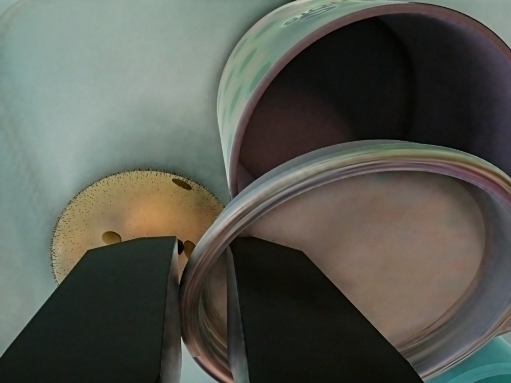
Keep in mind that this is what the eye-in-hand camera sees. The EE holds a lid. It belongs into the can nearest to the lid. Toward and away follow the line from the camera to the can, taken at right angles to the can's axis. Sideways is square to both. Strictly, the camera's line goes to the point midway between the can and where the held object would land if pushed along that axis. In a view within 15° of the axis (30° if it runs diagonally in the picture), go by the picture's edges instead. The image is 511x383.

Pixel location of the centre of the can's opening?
x=386, y=172
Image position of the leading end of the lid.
x=347, y=270
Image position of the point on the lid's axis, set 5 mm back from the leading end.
x=354, y=289
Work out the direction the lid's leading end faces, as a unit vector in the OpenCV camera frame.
[-0.12, -0.58, 0.80]
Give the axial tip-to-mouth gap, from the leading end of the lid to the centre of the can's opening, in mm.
8.8 mm
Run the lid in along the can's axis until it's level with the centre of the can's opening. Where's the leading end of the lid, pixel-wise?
x=335, y=247
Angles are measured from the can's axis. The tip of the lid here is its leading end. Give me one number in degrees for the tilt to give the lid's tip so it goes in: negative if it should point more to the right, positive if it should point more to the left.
+6.7°
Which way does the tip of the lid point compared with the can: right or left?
Right
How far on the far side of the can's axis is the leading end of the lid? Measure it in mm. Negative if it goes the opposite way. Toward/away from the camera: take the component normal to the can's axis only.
+7.8
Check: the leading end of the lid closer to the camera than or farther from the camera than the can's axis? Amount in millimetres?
farther, 7.8 mm
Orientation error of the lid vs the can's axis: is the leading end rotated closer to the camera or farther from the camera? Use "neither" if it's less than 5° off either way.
closer
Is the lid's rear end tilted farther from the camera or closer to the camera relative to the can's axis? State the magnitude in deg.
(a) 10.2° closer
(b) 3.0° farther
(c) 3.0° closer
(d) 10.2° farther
d
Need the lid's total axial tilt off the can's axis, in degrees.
12.2°
